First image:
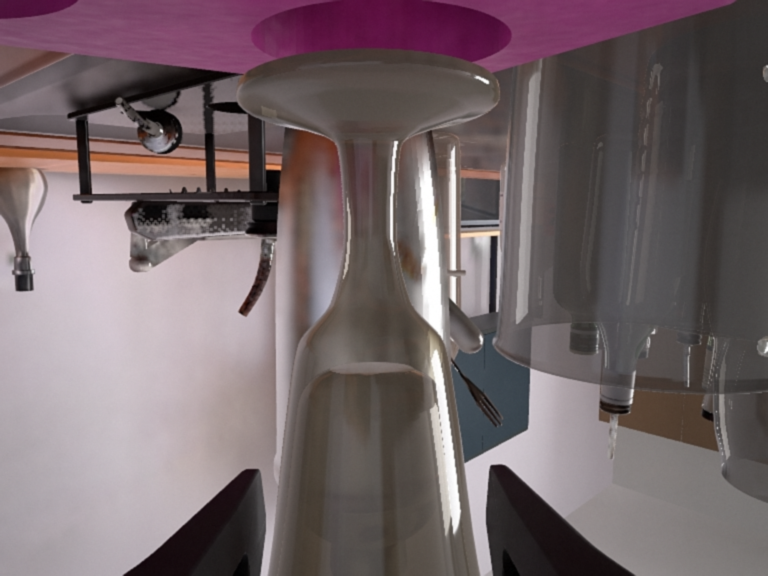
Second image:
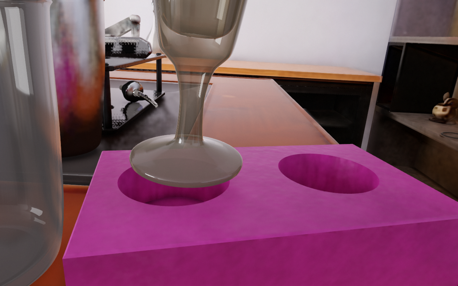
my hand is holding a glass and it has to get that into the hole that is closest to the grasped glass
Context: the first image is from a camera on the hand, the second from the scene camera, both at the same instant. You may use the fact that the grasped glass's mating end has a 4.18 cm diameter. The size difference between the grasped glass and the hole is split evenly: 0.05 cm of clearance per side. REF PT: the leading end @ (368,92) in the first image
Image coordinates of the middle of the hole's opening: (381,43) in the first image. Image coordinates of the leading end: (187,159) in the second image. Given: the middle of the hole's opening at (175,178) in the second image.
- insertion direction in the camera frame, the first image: [0.00, -0.99, -0.13]
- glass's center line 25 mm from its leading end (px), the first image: (370,247)
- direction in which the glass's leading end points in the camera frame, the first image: [-0.01, -1.00, -0.06]
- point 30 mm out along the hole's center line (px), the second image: (175,102)
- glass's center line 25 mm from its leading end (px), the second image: (191,95)
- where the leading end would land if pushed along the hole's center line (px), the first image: (368,35)
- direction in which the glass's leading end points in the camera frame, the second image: [-0.10, 0.92, 0.37]

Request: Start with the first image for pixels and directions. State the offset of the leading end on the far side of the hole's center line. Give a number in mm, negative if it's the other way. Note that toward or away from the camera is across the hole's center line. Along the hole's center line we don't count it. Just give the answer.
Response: -4.6
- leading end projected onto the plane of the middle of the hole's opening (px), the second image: (186,180)
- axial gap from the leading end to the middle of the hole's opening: 8.7 mm

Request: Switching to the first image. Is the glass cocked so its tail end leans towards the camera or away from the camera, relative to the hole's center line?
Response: towards

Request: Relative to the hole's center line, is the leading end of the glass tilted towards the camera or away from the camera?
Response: away

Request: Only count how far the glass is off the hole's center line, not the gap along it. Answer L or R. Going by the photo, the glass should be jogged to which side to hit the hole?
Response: R

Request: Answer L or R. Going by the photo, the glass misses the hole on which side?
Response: L

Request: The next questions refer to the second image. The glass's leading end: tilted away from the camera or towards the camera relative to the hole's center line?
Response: away

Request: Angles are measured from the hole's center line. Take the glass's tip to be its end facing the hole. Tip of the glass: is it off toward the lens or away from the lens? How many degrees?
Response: Away from the lens, 4°

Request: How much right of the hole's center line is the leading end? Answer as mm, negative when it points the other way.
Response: 4.5

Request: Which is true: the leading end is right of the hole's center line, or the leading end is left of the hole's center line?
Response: right
